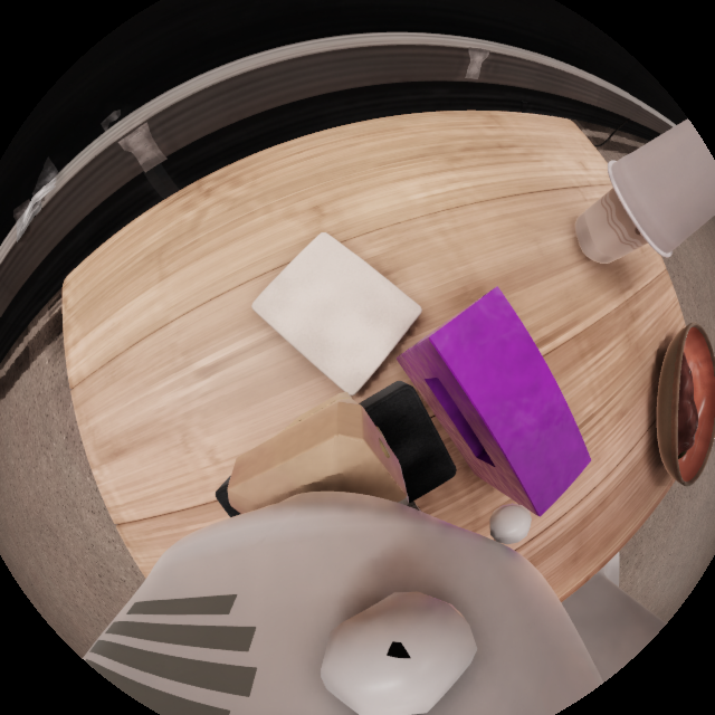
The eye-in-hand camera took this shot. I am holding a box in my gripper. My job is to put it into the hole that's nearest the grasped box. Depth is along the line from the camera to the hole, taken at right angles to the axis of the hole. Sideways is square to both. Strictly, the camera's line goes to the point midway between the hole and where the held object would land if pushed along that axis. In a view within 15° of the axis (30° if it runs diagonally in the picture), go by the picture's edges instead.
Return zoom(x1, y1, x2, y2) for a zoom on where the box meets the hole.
zoom(370, 310, 570, 510)
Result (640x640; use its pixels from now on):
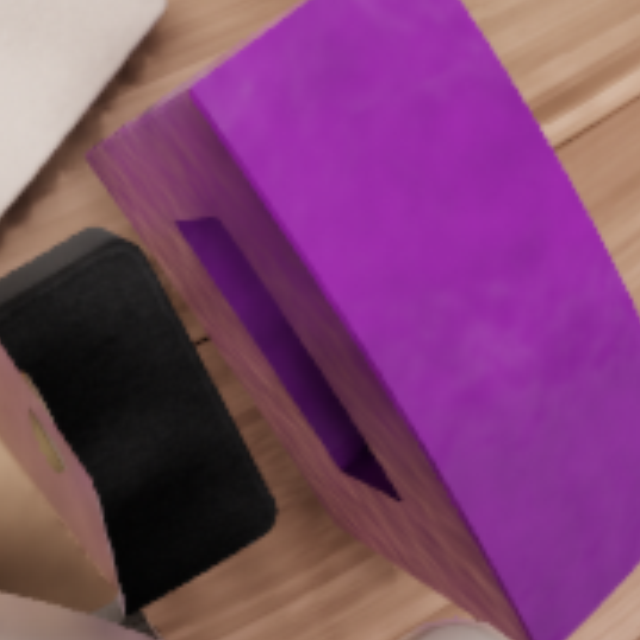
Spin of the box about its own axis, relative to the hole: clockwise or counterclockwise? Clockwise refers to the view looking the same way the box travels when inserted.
clockwise
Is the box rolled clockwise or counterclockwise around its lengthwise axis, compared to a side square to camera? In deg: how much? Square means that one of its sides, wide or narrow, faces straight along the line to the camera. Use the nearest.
clockwise, 21.6°
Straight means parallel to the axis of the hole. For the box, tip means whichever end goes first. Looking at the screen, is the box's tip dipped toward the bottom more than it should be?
Yes
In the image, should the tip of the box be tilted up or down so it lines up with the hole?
up
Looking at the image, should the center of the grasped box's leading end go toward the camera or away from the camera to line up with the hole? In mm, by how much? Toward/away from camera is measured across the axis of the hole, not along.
Can't tell exactly from this view: somewhere between 7 mm toward and 5 mm away. A closer look or another angle would help.
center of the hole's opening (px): (288, 359)
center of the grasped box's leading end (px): (196, 366)
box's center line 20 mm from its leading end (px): (99, 425)
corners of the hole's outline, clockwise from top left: (172, 221), (217, 216), (405, 504), (339, 470)
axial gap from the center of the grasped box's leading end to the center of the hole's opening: 14 mm
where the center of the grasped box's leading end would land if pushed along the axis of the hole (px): (255, 320)
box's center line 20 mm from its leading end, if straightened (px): (105, 434)
